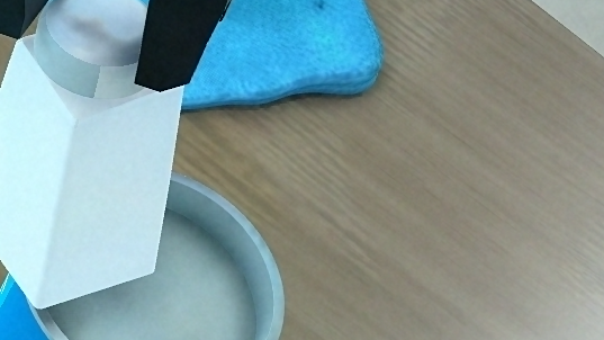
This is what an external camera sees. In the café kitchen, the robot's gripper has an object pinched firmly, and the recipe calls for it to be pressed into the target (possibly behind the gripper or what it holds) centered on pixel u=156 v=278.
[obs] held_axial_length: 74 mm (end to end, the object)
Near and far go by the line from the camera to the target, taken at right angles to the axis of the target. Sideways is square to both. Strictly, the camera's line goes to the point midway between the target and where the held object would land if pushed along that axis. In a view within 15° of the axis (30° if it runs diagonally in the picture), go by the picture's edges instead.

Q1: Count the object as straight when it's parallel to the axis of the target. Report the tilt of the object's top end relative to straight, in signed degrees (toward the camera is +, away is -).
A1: -2°
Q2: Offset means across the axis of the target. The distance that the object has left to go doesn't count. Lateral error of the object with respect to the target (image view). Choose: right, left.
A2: Left
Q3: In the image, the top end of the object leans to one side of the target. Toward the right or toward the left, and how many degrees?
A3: Toward the left, 9°
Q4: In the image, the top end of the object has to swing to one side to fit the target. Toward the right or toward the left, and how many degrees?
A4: Toward the right, 9°
